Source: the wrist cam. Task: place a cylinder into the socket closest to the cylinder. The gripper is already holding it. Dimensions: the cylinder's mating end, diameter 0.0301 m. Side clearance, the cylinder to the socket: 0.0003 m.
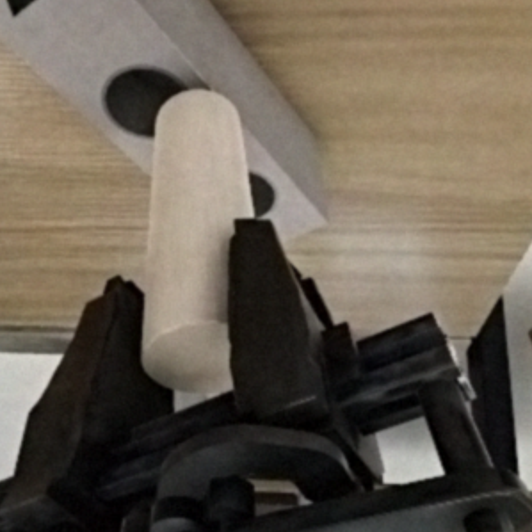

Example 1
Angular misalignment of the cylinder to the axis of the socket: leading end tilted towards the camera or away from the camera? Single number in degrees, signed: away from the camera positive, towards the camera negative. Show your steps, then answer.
If it were straight, the cylinder would be seen about 39° from end-on
It's seen about 35° from end-on
Its back end leans 39 - 35 = 4° towards the camera, so its leading end points away from the camera
So: 4
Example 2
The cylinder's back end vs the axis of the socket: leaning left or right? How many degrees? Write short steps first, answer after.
Leading end at (198, 124)
50 mm back along its center line: (201, 227)
If it were straight, that would be at (184, 234)
The difference has a component of 14.7 px right
At about 3.53 px/mm, that's 14.7 / 3.53 = 4.2 mm
Its back end leans asin(4.2 / 50) = 5° that way, so its leading end points left
So: 5° right
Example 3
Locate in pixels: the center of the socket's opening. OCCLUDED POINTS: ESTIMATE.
(147, 104)
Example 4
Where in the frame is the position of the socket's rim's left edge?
(105, 96)
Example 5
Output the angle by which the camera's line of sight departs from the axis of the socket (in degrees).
38
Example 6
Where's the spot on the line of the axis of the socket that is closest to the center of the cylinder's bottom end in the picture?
(143, 119)
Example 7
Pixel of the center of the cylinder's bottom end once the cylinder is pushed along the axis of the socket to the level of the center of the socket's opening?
(199, 109)
